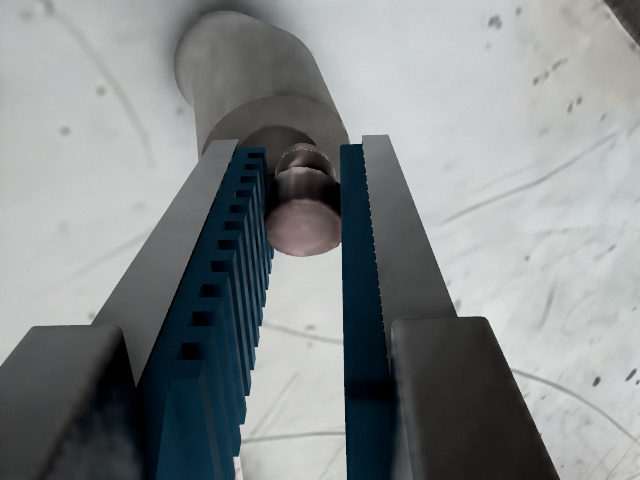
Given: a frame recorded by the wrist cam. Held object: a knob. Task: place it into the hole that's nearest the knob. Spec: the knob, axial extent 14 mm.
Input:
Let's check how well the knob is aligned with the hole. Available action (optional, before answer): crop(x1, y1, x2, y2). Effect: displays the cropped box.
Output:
crop(170, 30, 420, 280)
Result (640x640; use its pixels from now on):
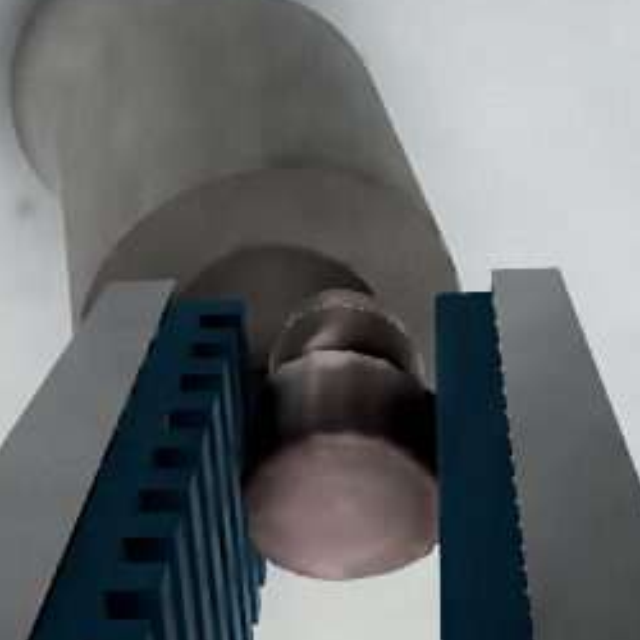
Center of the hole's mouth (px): [273, 344]
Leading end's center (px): [345, 338]
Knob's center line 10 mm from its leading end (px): [340, 459]
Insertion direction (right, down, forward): [-0.19, -0.63, 0.75]
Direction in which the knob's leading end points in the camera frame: [0.01, -0.72, 0.69]
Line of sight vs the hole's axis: 33.5°
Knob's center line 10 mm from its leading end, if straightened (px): [378, 440]
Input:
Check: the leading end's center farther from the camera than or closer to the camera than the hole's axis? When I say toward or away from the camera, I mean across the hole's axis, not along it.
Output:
Closer
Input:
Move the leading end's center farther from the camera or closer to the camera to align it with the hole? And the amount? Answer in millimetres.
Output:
5 mm farther
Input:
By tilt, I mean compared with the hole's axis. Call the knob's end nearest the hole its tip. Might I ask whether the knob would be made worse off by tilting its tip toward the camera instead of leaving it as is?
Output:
Yes
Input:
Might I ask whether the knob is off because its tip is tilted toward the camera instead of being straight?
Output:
Yes
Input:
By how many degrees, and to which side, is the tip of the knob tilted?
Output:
12.7° to the right
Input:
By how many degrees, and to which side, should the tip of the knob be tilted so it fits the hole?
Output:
12.7° to the left
